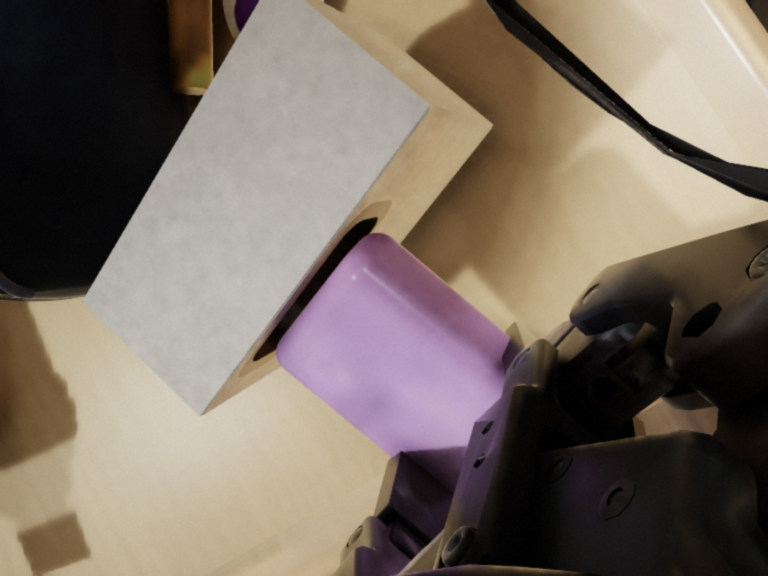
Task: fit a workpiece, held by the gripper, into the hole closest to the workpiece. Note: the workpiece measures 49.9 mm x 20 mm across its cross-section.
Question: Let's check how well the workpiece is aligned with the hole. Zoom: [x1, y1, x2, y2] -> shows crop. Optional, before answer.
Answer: [150, 80, 540, 470]
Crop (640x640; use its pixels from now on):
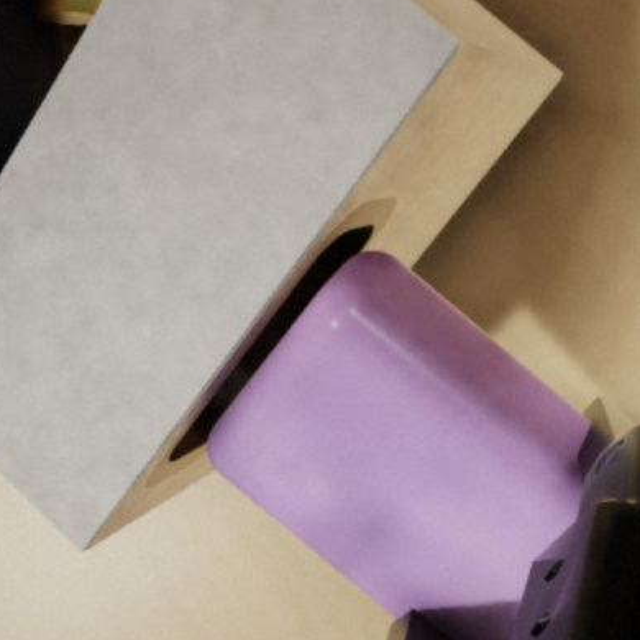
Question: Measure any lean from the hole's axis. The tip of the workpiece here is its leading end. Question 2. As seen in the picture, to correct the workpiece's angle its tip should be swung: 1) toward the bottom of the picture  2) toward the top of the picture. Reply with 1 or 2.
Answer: 2
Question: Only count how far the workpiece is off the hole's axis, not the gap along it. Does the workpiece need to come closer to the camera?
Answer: No.
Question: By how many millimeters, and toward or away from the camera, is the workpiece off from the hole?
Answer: 9.1 mm toward the camera.
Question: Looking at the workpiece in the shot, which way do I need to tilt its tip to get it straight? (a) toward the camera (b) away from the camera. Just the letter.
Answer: b
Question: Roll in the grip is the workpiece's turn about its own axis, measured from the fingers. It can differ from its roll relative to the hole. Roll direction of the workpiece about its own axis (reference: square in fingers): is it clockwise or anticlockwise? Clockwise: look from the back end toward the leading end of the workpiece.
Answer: Anticlockwise
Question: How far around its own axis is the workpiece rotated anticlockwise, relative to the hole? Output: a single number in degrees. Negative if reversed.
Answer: +19.8
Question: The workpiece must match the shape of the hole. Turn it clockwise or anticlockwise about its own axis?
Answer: Clockwise
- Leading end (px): (275, 348)
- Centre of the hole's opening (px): (270, 345)
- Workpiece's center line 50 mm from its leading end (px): (512, 545)
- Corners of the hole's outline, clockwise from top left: (334, 233), (383, 221), (219, 435), (156, 471)
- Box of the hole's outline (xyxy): [156, 221, 383, 471]
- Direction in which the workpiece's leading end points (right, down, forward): [-0.77, -0.64, -0.04]
